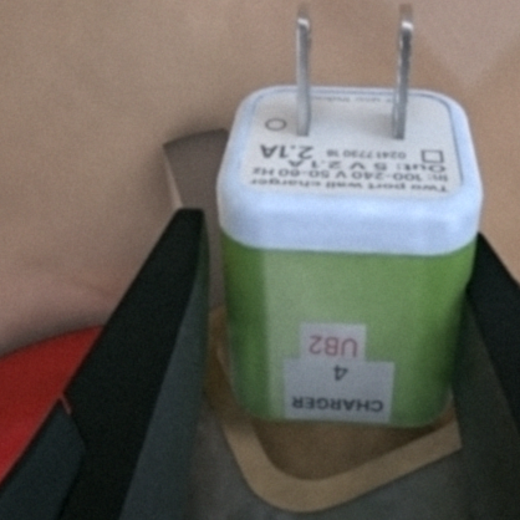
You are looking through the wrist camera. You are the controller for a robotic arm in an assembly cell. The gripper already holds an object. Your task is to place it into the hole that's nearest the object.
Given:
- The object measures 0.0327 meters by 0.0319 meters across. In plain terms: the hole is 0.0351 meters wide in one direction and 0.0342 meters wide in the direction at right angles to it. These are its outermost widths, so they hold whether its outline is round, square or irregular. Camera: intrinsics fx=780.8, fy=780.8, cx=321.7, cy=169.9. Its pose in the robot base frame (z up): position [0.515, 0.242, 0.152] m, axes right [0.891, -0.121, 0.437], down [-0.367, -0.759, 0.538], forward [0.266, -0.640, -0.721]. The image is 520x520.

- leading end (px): x=343, y=350
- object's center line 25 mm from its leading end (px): x=347, y=224
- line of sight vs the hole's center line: 39°
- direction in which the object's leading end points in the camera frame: [-0.01, 0.84, 0.54]
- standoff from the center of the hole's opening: 4 mm
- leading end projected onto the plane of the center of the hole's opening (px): x=342, y=365
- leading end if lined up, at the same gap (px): x=342, y=350
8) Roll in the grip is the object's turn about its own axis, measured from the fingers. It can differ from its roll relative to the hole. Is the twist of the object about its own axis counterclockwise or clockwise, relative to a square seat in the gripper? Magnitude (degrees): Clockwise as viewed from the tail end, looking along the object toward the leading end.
1° clockwise
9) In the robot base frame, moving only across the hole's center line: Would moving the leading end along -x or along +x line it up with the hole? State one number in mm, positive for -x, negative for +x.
0
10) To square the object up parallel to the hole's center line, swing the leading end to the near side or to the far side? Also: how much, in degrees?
4° to the far side
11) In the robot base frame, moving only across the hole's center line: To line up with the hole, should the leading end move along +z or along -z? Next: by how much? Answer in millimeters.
0 mm
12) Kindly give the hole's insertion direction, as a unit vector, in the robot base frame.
[-0.13, -0.99, 0.00]
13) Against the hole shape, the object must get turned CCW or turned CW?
CCW
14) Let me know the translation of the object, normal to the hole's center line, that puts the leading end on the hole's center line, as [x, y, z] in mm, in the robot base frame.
[-0.1, 0.0, -0.1]
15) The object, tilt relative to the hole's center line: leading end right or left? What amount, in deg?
0°
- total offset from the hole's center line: 0 mm
